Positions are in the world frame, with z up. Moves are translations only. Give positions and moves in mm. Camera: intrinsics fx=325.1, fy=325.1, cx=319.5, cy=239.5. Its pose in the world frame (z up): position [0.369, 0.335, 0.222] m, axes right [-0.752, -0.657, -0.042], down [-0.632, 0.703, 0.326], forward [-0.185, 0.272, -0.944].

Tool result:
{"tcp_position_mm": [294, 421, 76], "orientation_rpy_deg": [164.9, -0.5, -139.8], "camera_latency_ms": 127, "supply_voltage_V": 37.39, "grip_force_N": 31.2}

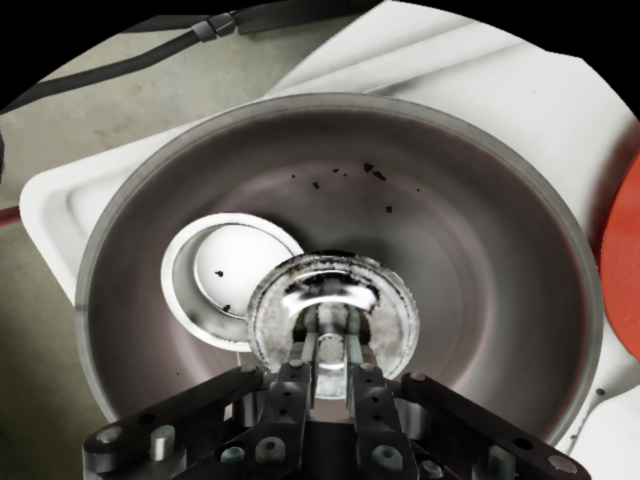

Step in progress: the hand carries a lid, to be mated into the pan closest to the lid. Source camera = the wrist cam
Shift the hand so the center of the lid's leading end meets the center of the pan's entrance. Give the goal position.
[273, 446, 72]
